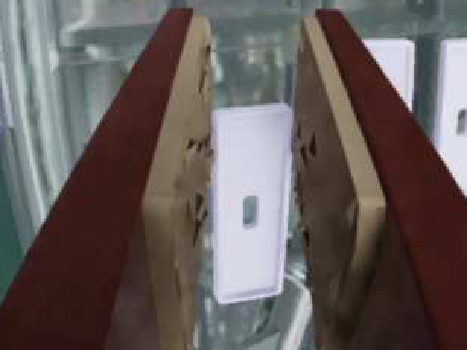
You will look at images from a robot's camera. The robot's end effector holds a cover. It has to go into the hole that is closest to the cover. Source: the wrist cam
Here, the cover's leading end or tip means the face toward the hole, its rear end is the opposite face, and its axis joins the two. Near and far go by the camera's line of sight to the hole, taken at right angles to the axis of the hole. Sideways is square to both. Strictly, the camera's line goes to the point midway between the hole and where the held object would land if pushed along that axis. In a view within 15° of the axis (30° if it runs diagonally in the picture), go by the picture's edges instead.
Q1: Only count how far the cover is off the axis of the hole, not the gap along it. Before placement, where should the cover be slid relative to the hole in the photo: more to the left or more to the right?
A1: It should be slid more to the right.
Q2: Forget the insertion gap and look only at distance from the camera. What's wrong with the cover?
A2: Too far from the camera.
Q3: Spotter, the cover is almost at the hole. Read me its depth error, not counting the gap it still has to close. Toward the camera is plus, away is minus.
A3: -1.7 mm
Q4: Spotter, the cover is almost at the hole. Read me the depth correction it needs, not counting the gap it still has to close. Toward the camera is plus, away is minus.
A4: +1.7 mm
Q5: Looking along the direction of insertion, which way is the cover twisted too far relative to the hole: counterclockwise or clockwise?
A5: clockwise
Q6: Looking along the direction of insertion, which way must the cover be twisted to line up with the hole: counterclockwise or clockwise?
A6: counterclockwise
